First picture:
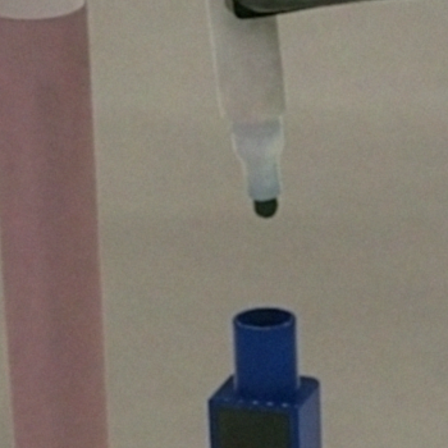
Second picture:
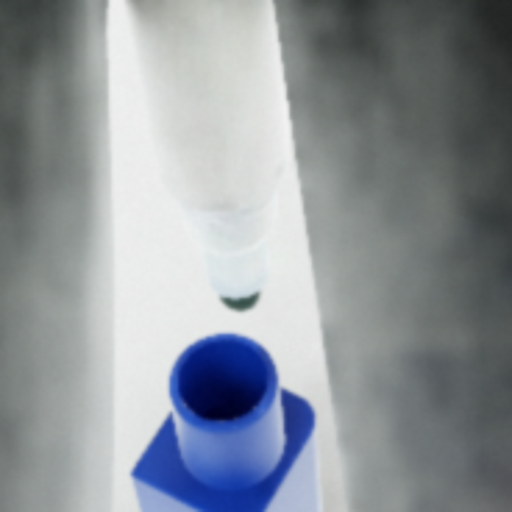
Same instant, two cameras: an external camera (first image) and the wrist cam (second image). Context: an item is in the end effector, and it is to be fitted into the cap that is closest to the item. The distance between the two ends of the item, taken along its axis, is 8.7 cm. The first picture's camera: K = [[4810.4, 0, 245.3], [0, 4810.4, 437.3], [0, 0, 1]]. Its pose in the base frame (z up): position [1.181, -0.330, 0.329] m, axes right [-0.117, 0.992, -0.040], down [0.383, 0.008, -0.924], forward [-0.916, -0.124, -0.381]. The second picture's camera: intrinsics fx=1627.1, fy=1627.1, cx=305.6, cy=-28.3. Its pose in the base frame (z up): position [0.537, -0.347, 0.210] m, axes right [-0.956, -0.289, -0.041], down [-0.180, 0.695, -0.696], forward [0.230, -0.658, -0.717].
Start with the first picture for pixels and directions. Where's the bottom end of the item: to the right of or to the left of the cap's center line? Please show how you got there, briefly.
Leading end at [267, 218], cap at [264, 317]
Gap along the axis ≈ 13.5 mm
Pushed straight in, it lands at [270, 310]
Its miss has a component of 7.0 px right
Scale that way ≈ 7.25 px/mm
Offset = 7.0 / 7.25 = 1.0 mm
So: right
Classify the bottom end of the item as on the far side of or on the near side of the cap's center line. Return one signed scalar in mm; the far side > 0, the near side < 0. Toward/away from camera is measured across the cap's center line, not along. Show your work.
The first picture: leading end at [267, 218], cap at [264, 317]
The second picture: leading end at [242, 302], cap at [223, 379]
Let g be the gap along the axis, d the offset away from the first picture's camera, and s the offset to the right in the first picture
s ≈ 1.0 mm
In the first picture it looks 13.6 mm out along the axis: 0.93 g + 0.36 d = 13.6
In the second picture it looks 2.3 mm across the axis (right is positive): 0.94 d - 0.33 s = 2.3
Solving: g = 13.5 mm, d = 2.8 mm
So: 2.8
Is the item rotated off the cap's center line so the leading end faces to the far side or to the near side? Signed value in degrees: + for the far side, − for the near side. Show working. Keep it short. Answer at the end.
If it were straight, the item would be seen about 70° from end-on
It's seen about 68° from end-on
Its rear end leans 70 - 68 = 2° to the near side, so its leading end points to the far side
So: 2
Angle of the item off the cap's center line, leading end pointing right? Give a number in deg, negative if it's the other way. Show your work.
Leading end at [267, 218]
20 mm back along its center line: [250, 81]
If it were straight, that would be at [261, 79]
The difference has a component of 11.2 px left
At about 7.38 px/mm, that's 11.2 / 7.38 = 1.5 mm
Its rear end leans asin(1.5 / 20) = 4° that way, so its leading end points right
So: 4
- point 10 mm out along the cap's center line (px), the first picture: [261, 249]
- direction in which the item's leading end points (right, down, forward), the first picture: [0.12, 0.91, 0.41]
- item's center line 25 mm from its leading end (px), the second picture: [209, 64]
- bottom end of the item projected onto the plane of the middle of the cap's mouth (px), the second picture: [253, 394]
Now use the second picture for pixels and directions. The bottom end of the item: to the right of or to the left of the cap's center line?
right
